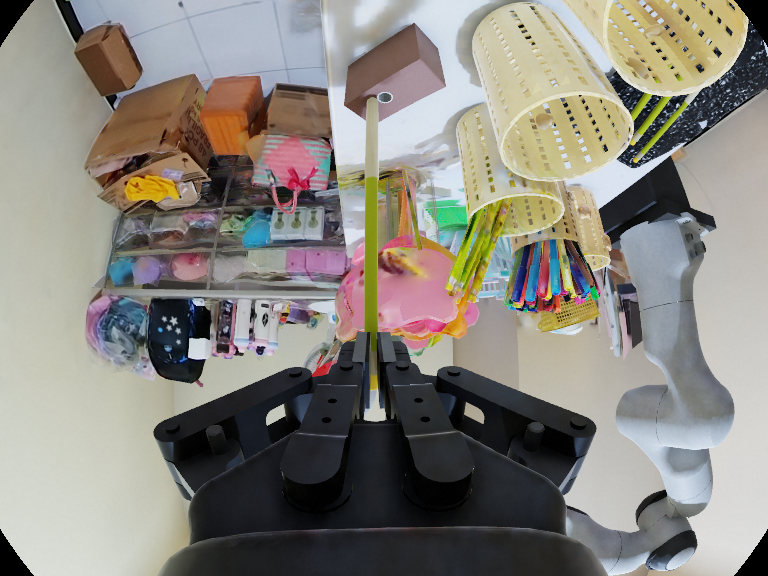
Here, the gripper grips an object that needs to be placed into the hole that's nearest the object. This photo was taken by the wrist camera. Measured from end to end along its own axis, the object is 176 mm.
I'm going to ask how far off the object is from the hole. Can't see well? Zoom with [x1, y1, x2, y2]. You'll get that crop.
[320, 60, 420, 160]
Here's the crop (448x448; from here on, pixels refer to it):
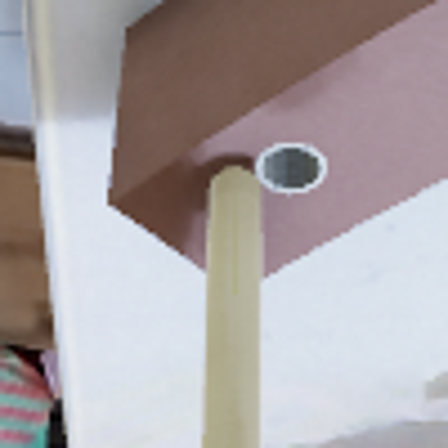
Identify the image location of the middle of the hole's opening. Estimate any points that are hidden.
(291, 168)
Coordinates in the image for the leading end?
(235, 178)
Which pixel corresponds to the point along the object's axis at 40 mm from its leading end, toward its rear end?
(232, 389)
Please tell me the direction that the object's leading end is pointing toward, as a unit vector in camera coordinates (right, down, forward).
[-0.01, -0.99, 0.17]
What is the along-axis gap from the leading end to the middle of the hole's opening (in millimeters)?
2.8 mm
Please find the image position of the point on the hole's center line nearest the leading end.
(291, 180)
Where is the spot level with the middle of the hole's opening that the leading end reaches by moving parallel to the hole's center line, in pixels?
(236, 166)
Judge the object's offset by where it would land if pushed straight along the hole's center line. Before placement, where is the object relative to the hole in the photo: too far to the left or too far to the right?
It's too far to the left.
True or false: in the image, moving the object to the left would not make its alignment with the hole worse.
False
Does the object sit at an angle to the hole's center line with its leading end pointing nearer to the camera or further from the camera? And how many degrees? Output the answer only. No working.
nearer, 4°
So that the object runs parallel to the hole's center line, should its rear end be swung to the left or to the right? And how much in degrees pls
0°
